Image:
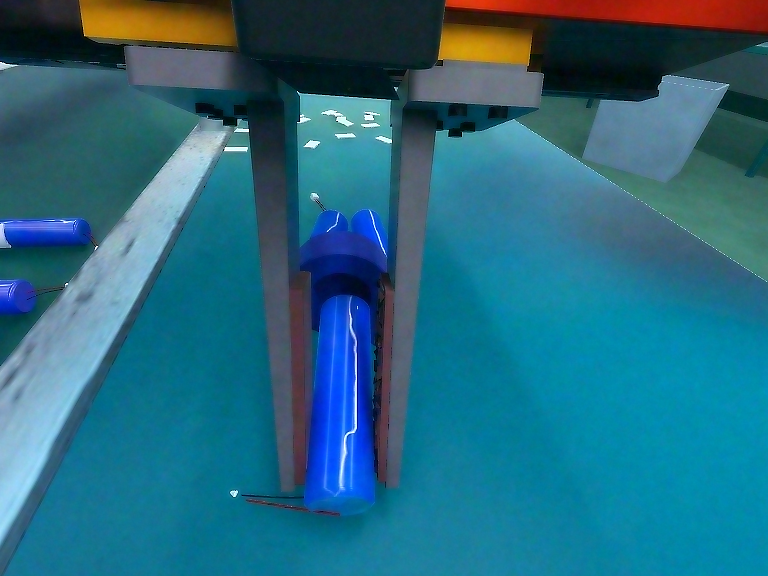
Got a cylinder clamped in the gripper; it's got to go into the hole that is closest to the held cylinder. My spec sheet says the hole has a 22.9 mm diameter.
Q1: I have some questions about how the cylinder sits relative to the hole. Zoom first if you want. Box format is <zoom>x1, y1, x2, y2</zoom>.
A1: <zoom>250, 260, 510, 520</zoom>
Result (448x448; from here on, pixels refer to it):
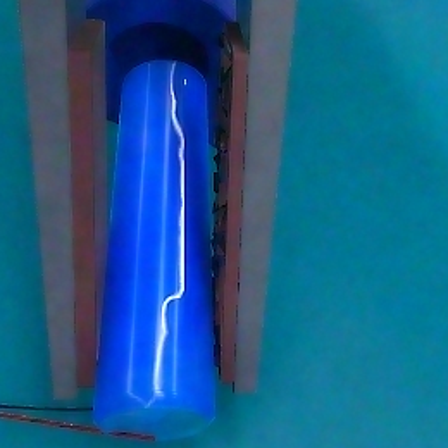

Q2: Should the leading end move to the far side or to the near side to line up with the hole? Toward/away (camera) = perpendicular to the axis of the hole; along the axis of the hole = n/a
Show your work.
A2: Leading end at (164, 85), hole at (156, 65)
Gap along the axis ≈ 2.6 mm
Pushed straight in, it lands at (165, 77)
Its miss has a component of 11.6 px to the far side
Scale that way ≈ 3.57 px/mm
Offset = 11.6 / 3.57 = 3.2 mm
Final answer: Near side

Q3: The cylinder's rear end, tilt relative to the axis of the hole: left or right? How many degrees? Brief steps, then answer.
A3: Leading end at (164, 85)
50 mm back along its center line: (157, 312)
If it were straight, that would be at (162, 289)
The difference has a component of 5.1 px left
At about 6.23 px/mm, that's 5.1 / 6.23 = 0.8 mm
Its rear end leans asin(0.8 / 50) = 1° that way, so its leading end points right
Final answer: 1° left

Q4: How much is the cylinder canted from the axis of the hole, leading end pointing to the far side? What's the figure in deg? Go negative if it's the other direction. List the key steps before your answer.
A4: Leading end at (164, 85)
50 mm back along its center line: (157, 312)
If it were straight, that would be at (162, 289)
The difference has a component of 26.0 px to the far side
At about 3.57 px/mm, that's 26.0 / 3.57 = 7.3 mm
Its rear end leans asin(7.3 / 50) = 8° that way, so its leading end points to the near side
Final answer: -8

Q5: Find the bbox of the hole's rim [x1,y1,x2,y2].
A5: [102, 22, 208, 105]

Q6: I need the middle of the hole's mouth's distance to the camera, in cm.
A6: 14.8 cm

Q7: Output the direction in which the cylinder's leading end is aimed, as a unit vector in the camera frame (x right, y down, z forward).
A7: [-0.04, -0.71, 0.70]

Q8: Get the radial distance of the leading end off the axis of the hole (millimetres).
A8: 3.8
